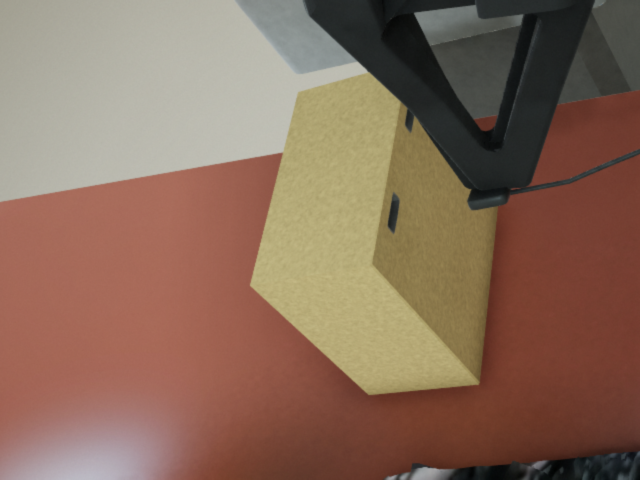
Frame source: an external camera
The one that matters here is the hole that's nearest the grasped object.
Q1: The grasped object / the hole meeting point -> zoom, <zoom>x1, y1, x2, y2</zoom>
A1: <zoom>350, 80, 620, 350</zoom>
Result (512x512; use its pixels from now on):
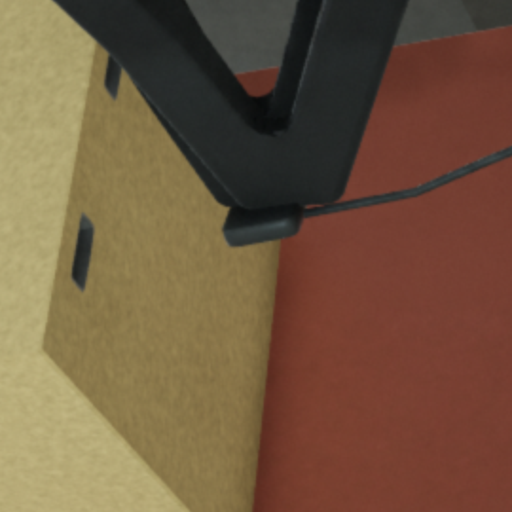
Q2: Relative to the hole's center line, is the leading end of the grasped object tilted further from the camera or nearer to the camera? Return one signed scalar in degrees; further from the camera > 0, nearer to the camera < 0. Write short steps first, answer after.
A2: If it were straight, the grasped object would be seen about 67° from end-on
It's seen about 71° from end-on
Its back end leans 71 - 67 = 4° further from the camera, so its leading end points nearer to the camera
Final answer: -4
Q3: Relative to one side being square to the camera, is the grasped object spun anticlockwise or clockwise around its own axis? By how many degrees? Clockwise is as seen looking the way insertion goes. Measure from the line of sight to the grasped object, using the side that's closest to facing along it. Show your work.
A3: Across its leading end, its midline runs from [225, 211] to [233, 231]
Square to the camera, that would run from [227, 210] to [232, 233]
So it's rolled about 28° anticlockwise
Final answer: 28° anticlockwise
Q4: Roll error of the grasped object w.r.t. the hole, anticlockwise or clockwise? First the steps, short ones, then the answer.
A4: Across its leading end, its midline runs from [225, 211] to [233, 231]
Matched to the hole, that would run from [225, 215] to [234, 228]
So it's rolled about 22° clockwise
Final answer: Clockwise
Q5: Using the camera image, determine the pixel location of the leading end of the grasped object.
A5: [229, 221]
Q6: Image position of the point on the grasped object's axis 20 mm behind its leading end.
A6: [365, 194]
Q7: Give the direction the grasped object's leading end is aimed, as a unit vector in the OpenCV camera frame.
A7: [-0.87, 0.17, 0.47]
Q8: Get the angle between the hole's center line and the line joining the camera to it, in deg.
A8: 63
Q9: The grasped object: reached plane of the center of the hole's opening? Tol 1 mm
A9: No
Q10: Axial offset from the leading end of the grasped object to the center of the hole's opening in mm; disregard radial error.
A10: 23.9 mm
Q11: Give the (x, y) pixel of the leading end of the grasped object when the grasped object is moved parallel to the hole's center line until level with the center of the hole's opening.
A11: [82, 250]
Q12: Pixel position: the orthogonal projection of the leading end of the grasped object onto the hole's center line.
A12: [230, 223]
